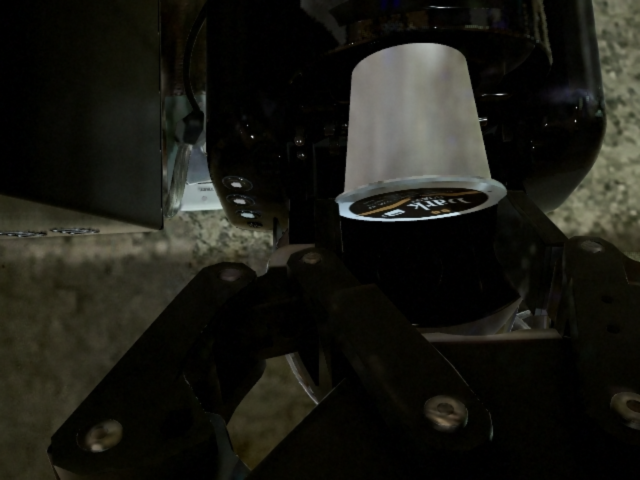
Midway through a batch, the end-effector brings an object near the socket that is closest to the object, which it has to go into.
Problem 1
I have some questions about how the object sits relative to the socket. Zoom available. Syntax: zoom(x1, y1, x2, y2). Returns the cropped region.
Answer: zoom(250, 0, 600, 350)
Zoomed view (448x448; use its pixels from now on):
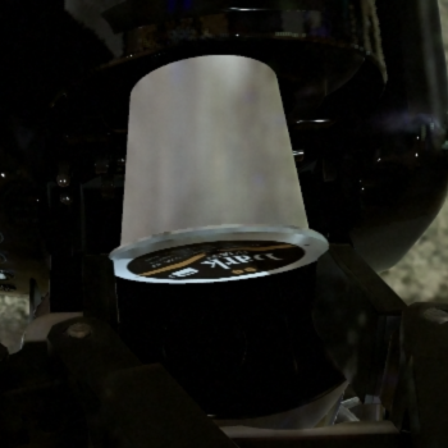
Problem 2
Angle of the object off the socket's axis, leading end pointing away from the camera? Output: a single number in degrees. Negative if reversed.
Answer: 5
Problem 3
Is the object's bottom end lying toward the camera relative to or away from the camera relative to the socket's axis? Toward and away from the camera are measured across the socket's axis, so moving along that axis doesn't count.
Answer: toward
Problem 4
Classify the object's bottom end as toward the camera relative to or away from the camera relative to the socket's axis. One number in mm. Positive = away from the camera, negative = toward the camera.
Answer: -29.5
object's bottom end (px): x=202, y=92
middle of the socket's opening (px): x=211, y=114
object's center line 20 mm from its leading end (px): x=208, y=169
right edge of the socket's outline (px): x=295, y=105
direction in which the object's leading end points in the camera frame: [-0.04, -0.99, 0.16]
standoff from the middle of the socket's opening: 4.3 mm
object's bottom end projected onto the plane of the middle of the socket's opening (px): x=201, y=75
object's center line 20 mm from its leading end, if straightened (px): x=207, y=171
